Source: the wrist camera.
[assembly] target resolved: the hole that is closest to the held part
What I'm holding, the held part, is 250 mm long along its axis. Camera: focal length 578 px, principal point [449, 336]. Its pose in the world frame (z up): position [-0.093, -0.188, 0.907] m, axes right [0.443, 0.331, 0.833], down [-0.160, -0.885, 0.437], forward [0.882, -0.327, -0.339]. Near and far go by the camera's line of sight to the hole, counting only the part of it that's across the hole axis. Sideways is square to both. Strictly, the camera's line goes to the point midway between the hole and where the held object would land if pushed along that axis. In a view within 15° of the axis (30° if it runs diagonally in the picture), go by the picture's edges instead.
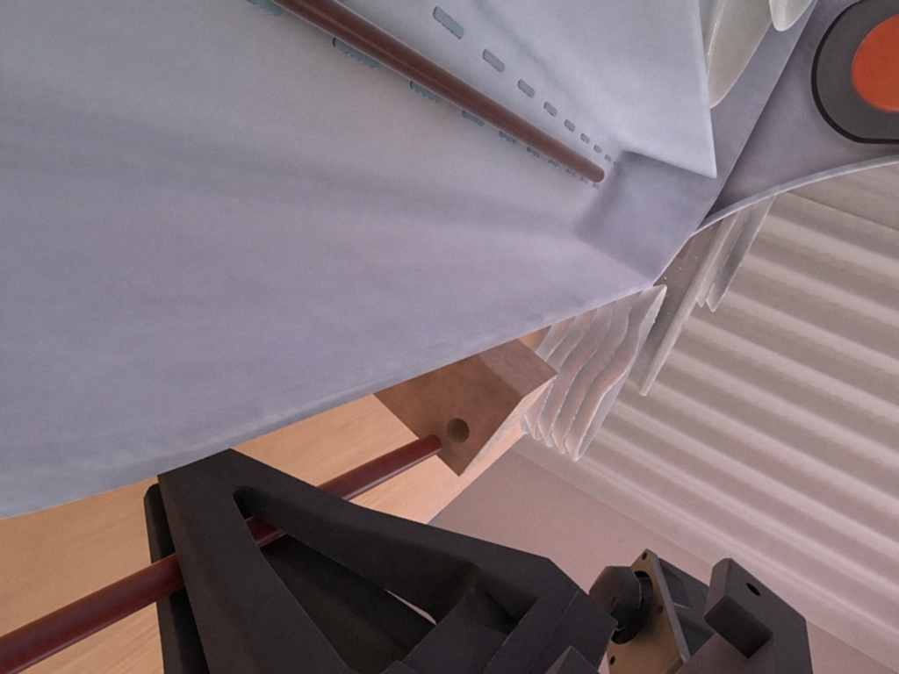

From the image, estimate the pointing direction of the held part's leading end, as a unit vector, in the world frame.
[1.00, -0.07, 0.05]
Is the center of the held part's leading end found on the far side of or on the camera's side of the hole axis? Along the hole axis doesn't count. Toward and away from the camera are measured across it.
far side
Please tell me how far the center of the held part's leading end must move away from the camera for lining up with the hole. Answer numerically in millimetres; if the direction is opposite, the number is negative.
-8.9
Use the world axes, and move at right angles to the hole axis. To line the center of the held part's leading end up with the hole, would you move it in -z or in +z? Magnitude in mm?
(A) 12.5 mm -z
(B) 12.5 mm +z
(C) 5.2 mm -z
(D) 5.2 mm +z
D
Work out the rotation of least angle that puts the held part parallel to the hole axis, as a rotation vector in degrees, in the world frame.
[0, 3, 2]
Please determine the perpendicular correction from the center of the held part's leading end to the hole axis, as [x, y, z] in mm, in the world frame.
[0.3, 7.2, 5.2]
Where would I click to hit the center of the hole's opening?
[457, 430]
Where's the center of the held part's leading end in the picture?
[432, 444]
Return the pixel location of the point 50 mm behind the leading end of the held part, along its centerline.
[330, 494]
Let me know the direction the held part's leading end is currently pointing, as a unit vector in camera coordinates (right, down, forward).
[0.46, -0.08, 0.89]
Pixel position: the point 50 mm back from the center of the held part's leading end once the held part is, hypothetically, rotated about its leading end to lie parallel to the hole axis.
[336, 505]
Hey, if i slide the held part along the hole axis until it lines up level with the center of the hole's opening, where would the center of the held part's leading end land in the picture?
[436, 441]
